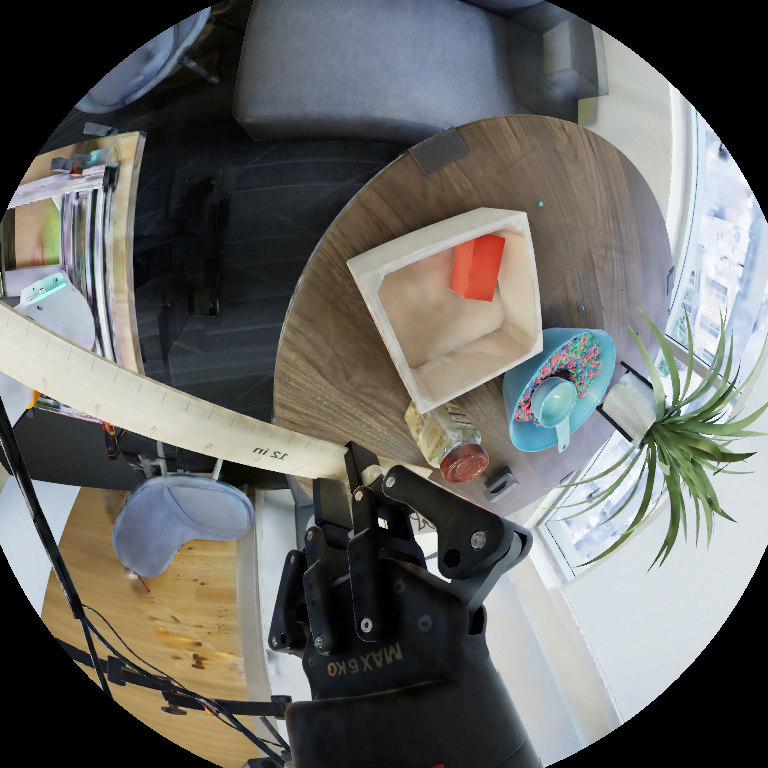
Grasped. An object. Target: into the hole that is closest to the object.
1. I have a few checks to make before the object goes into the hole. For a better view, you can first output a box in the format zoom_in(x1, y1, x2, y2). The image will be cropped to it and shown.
zoom_in(390, 410, 560, 580)
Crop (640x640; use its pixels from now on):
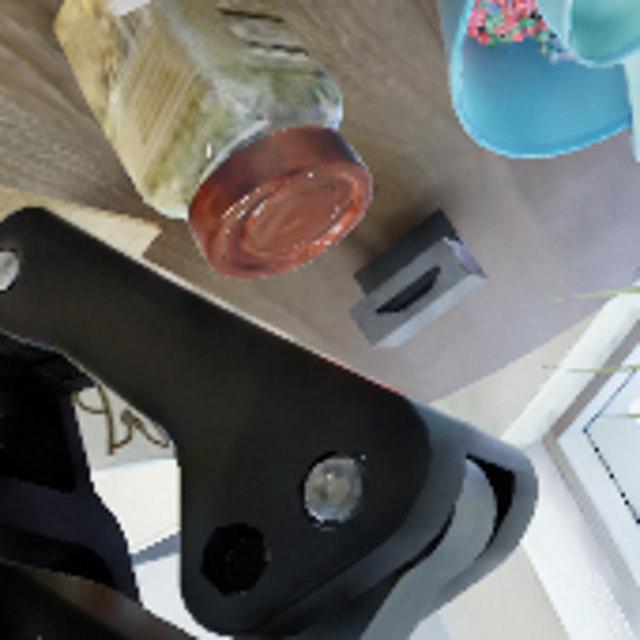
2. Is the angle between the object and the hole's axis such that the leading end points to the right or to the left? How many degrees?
Hard to tell from this view: probably between 17.0° left and 34.0° right. I'd look again from closer, or from another side.
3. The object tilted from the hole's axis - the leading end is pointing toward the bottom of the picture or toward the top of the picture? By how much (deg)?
Hard to tell from this view: probably between 12.0° up and 39.0° down. A closer look or another angle would help.
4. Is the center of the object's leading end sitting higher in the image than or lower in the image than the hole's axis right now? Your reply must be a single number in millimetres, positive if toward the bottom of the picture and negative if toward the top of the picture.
3
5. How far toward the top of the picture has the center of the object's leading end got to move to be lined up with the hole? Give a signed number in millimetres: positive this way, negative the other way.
3
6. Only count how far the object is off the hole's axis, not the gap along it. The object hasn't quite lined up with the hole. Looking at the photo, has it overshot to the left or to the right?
It has overshot to the left.
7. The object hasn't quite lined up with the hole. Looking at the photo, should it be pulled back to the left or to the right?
It should be pulled back to the right.
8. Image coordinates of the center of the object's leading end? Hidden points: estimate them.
[110, 269]
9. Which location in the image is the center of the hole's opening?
[410, 295]
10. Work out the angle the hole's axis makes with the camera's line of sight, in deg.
14.4°
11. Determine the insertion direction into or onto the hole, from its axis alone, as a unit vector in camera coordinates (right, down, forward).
[0.59, 0.35, 0.72]
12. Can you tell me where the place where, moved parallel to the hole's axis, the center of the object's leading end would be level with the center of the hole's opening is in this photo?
[398, 304]
